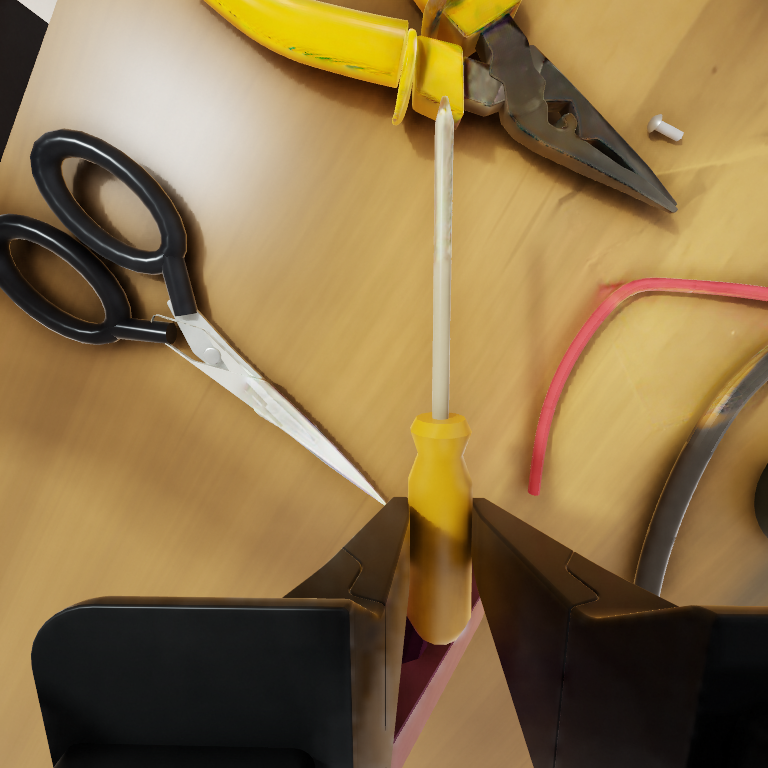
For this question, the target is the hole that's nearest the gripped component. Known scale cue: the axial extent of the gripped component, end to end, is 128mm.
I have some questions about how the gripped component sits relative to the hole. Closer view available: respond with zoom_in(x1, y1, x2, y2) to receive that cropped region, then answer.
zoom_in(190, 378, 580, 768)
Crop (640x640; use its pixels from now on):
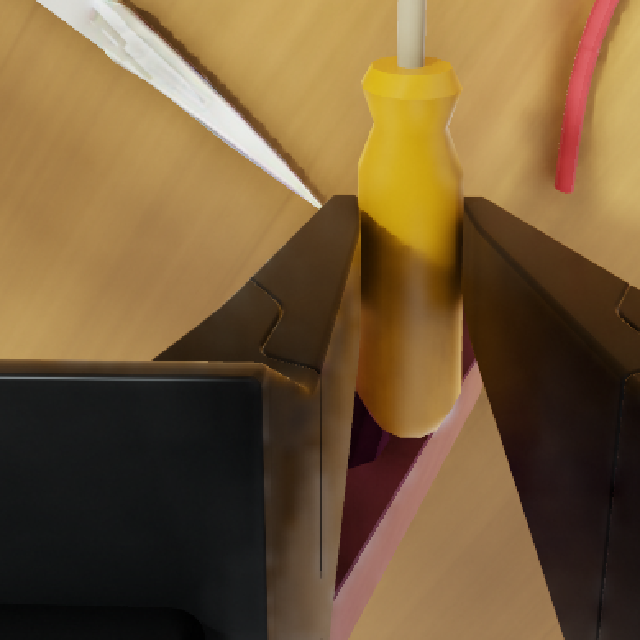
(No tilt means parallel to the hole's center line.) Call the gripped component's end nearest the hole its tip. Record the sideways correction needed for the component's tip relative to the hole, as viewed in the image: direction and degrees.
Left, 13°
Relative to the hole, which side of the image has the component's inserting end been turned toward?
Right
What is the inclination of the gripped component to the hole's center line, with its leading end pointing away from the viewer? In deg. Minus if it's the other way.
0
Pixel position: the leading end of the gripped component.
x=406, y=414
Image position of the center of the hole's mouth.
x=333, y=415
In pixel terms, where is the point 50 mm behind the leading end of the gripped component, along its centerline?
x=410, y=117
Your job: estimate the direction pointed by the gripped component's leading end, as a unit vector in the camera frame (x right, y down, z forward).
[0.01, 0.99, 0.17]
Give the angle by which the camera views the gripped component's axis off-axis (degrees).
50°
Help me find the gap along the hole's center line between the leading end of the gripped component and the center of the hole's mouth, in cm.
0.48 cm
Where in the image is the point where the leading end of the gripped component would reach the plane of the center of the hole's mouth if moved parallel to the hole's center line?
x=399, y=438
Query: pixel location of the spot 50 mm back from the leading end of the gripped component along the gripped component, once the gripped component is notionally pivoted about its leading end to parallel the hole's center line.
x=489, y=133
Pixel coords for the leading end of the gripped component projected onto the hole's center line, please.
x=339, y=391
